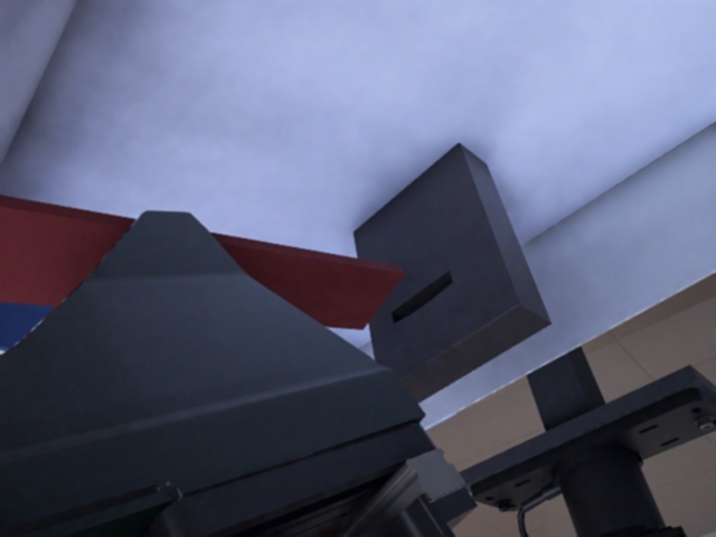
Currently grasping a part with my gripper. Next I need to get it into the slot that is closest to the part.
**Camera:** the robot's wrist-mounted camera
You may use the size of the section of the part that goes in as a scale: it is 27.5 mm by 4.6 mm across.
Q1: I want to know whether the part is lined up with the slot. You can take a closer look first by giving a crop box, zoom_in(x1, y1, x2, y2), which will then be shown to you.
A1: zoom_in(290, 170, 570, 450)
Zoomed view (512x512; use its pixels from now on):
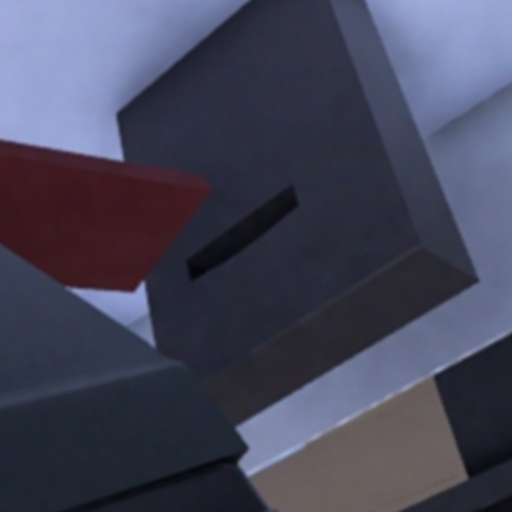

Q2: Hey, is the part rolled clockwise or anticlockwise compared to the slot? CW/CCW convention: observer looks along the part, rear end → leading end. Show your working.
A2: Across its leading end, its midline runs from x=130, y=285 to x=207, y=183
Matched to the slot, that would run from x=126, y=275 to x=213, y=193
So it's rolled about 10° anticlockwise
So: anticlockwise

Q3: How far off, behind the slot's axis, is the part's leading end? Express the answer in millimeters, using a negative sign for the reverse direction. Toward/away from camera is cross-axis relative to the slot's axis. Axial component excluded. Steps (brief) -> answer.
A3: Leading end at x=167, y=235, slot at x=240, y=235
Gap along the axis ≈ 21.7 mm
Pushed straight in, it lands at x=246, y=274
Its miss has a component of 22.5 px toward the viewer
Scale that way ≈ 3.43 px/mm
Offset = 22.5 / 3.43 = 6.6 mm
So: -6.6

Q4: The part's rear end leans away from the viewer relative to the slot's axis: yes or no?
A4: no

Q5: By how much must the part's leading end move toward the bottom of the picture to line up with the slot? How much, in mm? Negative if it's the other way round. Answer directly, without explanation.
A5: -6.4

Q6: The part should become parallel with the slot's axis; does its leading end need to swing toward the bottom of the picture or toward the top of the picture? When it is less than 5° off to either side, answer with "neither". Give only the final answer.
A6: down

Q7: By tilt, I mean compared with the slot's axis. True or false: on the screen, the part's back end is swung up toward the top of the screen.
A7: False

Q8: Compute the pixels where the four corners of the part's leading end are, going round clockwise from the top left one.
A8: x=203, y=175, x=212, y=191, x=134, y=293, x=126, y=277

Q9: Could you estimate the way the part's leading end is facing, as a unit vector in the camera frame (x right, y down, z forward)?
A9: [0.77, 0.12, 0.62]

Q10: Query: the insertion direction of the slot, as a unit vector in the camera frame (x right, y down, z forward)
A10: [0.72, 0.38, 0.58]

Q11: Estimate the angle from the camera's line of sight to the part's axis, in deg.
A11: 49°
